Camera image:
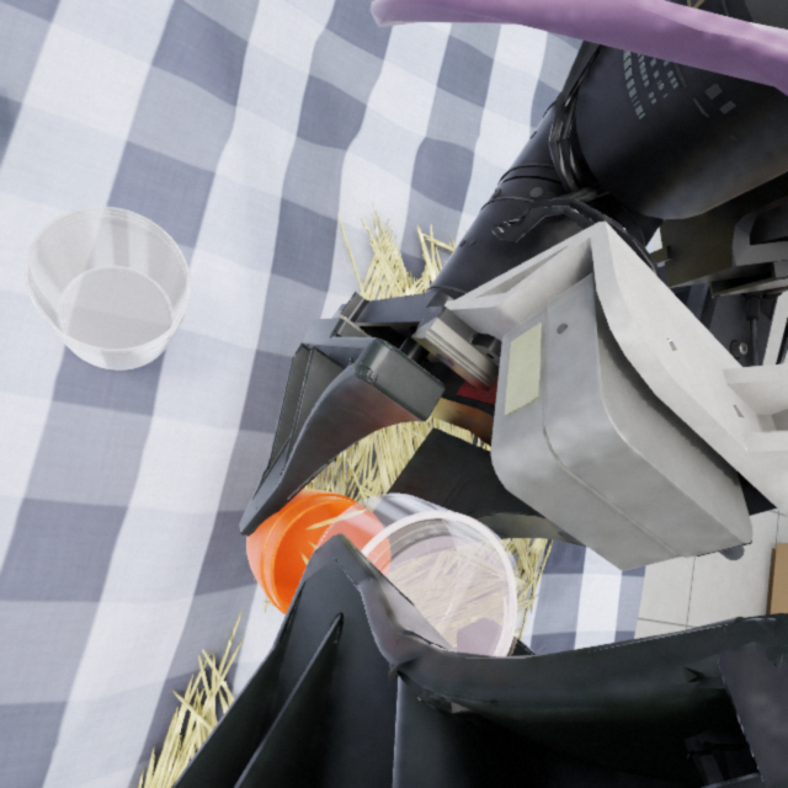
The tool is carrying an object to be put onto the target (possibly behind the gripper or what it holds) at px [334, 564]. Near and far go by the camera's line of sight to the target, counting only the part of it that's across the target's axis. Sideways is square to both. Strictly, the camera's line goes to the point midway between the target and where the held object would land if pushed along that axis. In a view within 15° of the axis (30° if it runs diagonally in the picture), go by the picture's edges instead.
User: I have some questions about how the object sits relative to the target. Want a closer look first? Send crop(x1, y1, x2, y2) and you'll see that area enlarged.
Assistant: crop(160, 370, 510, 720)
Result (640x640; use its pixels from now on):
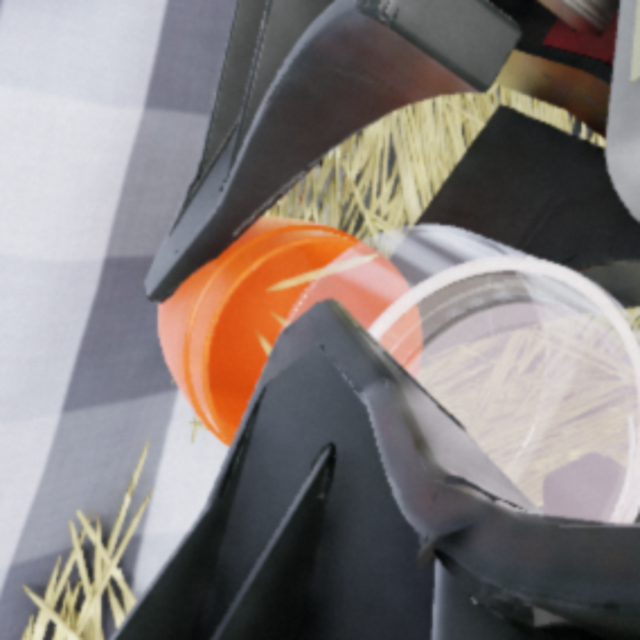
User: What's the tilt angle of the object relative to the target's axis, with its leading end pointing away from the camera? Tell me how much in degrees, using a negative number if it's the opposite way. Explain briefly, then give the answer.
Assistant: Leading end at [416, 377]
30 mm back along its center line: [505, 451]
If it were straight, that would be at [516, 434]
The difference has a component of 1.2 px nearer to the camera
At about 6.56 px/mm, that's 1.2 / 6.56 = 0.2 mm
Its back end leans asin(0.2 / 30) = 0° that way
Answer: 0
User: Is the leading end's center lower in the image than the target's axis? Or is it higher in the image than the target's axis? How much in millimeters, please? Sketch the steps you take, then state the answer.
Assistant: Leading end at [416, 377], target at [318, 354]
Gap along the axis ≈ 38.1 mm
Pushed straight on, it lands at [330, 328]
Its miss has a component of 28.2 px toward the top of the picture
Scale that way ≈ 5.49 px/mm
Offset = 28.2 / 5.49 = 5.1 mm
Answer: higher, 5.1 mm
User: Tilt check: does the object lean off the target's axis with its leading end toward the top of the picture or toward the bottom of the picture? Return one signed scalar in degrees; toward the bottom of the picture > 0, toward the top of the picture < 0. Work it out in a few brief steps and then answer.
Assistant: Leading end at [416, 377]
30 mm back along its center line: [505, 451]
If it were straight, that would be at [516, 434]
The difference has a component of 20.5 px toward the bottom of the picture
At about 8.15 px/mm, that's 20.5 / 8.15 = 2.5 mm
Its back end leans asin(2.5 / 30) = 5° that way, so its leading end points toward the top of the picture
Answer: -5
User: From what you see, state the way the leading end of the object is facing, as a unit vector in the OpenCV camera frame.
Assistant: [-0.39, 0.00, 0.92]
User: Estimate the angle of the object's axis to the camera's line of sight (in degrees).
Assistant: 29°
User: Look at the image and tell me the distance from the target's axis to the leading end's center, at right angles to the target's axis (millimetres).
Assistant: 5.2 mm
